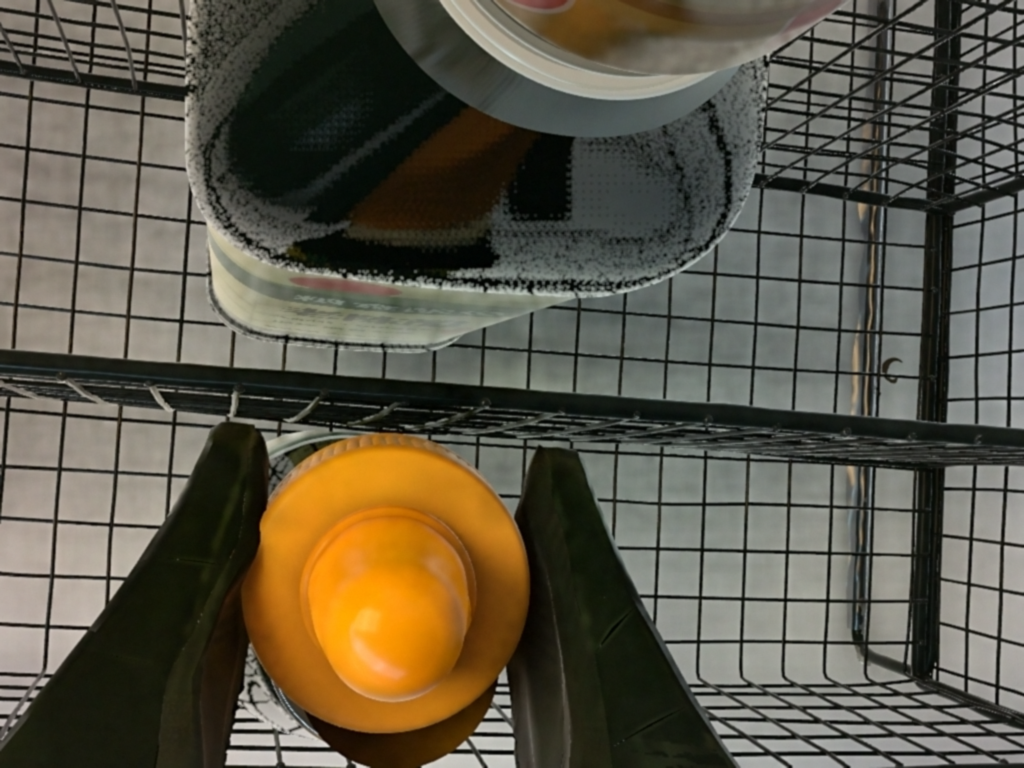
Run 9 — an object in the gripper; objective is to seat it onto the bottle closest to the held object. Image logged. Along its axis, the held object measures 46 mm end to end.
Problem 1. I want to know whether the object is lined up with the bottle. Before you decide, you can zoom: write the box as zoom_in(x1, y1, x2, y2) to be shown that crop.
zoom_in(30, 148, 650, 768)
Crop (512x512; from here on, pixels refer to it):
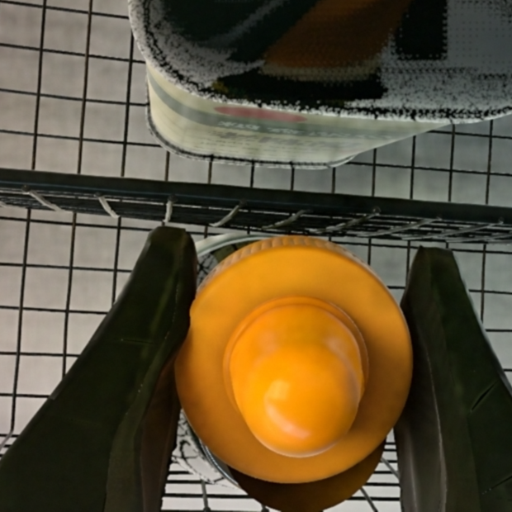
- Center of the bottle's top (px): (306, 428)
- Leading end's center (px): (292, 345)
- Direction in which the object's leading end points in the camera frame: [-0.14, 0.02, 0.99]
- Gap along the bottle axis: 5.4 mm
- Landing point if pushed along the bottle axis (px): (288, 340)
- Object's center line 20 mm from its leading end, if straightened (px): (314, 366)
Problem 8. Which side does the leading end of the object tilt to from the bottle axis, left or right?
Right
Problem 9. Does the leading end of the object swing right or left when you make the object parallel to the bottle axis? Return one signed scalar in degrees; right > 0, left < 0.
-6.1
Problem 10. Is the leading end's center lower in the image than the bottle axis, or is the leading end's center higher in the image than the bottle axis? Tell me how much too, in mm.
Higher, 13.4 mm
